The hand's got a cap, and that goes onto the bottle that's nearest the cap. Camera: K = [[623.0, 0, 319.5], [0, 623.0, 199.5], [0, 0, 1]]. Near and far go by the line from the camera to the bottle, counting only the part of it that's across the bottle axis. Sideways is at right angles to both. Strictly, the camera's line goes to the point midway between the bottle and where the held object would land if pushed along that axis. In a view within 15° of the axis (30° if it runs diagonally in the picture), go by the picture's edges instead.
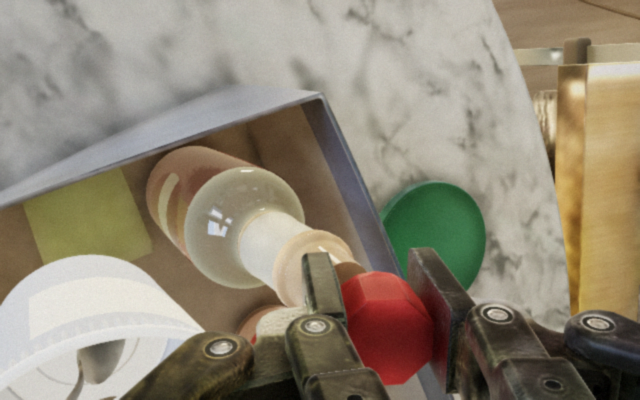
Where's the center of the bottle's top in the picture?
(344, 292)
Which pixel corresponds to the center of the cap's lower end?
(373, 313)
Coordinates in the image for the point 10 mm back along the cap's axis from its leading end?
(381, 333)
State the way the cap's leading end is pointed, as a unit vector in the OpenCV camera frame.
[-0.11, -0.32, 0.94]
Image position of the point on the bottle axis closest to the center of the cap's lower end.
(373, 311)
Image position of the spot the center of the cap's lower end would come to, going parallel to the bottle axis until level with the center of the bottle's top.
(344, 294)
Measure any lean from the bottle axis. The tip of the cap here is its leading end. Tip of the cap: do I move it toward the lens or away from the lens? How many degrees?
Toward the lens, 10°
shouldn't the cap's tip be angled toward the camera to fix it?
yes
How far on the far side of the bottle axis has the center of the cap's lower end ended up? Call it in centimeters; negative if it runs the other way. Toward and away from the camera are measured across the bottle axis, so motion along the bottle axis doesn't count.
+0.03
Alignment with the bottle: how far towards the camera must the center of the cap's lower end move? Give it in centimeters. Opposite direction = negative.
+0.03
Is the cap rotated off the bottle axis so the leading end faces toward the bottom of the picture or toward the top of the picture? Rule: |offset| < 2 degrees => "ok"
Up
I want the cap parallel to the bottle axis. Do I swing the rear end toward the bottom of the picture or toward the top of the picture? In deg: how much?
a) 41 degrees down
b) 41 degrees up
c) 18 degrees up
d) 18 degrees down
c
